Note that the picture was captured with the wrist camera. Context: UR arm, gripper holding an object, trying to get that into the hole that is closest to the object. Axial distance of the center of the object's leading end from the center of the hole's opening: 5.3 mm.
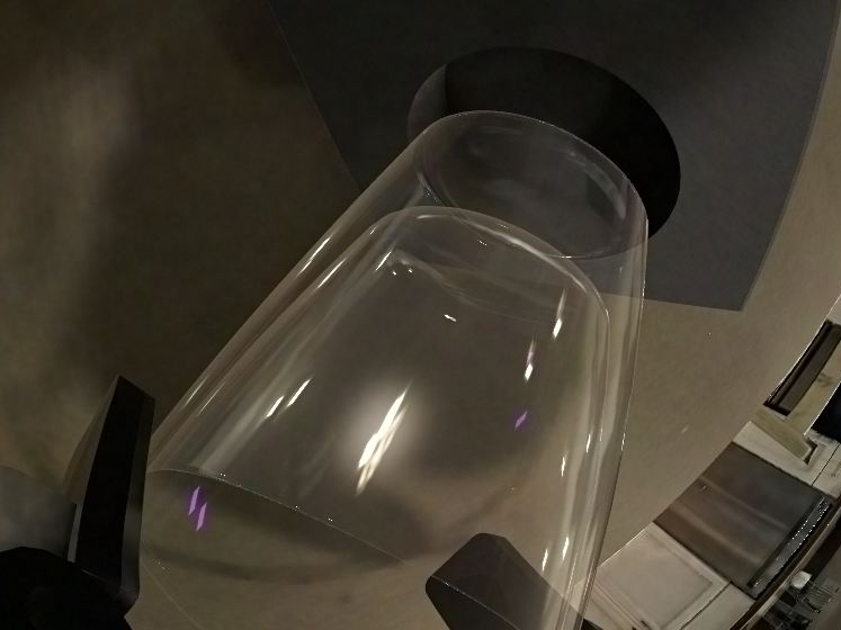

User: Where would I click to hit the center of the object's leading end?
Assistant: [527, 200]

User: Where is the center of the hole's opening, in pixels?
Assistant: [536, 172]

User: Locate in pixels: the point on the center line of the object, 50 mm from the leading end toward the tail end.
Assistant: [417, 433]

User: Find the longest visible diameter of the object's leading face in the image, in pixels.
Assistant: 247 px

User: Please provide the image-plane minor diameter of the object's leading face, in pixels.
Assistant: 137 px

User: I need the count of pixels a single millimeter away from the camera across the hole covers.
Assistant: 3.3

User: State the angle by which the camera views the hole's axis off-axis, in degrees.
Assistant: 46°

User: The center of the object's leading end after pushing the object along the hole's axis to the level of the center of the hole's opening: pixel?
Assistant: [534, 182]

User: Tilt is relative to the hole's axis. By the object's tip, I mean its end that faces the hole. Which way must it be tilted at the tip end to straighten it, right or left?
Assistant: left

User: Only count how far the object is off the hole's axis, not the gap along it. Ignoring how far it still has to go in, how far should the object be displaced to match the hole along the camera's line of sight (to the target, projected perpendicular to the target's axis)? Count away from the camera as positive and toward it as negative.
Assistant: -3.1 mm

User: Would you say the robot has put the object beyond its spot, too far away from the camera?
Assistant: Yes

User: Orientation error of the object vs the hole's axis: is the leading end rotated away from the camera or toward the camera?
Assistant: Toward

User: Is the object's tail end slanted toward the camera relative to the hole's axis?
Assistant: No

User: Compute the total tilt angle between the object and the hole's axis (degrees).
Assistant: 8°
